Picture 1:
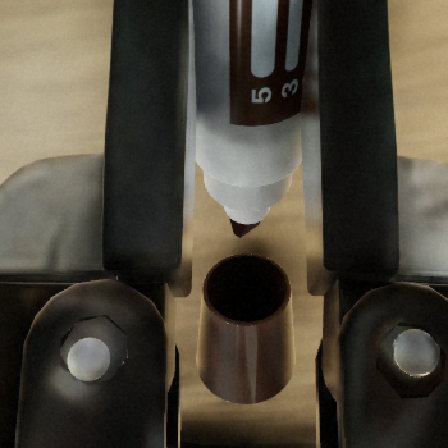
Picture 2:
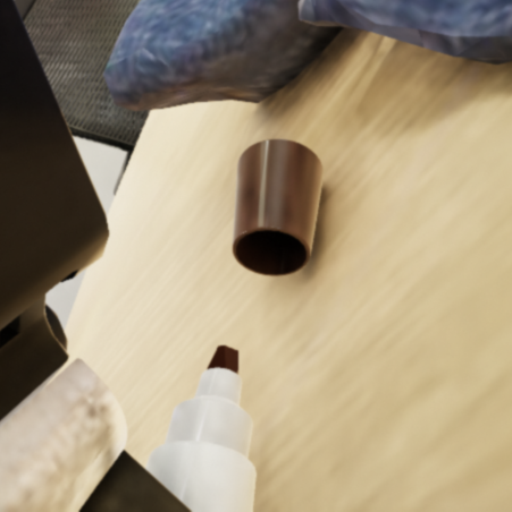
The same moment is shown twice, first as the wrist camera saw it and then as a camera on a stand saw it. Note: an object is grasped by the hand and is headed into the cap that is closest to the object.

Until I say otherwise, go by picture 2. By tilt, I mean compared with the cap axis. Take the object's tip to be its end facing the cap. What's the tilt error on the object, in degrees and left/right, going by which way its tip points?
3.2° right

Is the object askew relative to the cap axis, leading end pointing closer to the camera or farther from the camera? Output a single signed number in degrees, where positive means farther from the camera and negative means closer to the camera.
+1.2

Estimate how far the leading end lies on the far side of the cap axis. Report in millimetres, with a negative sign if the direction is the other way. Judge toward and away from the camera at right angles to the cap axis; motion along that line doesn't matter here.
-2

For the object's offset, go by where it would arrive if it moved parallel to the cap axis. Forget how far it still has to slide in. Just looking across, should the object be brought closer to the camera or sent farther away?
farther away

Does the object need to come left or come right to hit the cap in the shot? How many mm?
Right, 5 mm

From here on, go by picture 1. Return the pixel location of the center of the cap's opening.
(246, 287)

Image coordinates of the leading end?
(248, 230)

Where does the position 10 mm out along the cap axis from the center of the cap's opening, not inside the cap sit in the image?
(247, 251)

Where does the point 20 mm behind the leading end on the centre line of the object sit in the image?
(250, 143)

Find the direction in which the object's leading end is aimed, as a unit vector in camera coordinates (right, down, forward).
[-0.04, 0.68, 0.73]

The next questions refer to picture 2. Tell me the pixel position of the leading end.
(230, 345)

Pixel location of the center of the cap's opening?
(271, 253)

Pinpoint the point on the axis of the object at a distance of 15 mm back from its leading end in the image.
(212, 429)

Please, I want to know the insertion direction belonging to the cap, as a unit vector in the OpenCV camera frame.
[0.04, -0.72, 0.70]

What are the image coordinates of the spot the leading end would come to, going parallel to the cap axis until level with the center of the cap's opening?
(245, 242)

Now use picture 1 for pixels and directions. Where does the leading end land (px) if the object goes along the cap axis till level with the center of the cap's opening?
(247, 315)
